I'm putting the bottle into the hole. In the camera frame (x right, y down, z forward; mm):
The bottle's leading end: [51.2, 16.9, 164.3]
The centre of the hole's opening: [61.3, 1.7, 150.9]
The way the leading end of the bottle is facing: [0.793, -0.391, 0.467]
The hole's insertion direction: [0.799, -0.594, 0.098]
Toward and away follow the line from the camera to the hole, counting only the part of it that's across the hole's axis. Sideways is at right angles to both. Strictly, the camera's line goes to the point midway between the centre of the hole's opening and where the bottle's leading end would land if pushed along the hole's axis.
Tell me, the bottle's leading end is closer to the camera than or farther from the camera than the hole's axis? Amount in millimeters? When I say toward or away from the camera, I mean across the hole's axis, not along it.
Farther, 16.0 mm
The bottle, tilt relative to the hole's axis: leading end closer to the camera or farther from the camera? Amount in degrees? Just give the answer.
Farther, 24 deg
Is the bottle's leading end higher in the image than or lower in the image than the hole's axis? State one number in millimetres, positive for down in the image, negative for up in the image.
2.0
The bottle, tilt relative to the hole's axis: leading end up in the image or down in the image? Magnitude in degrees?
Down, 3 deg
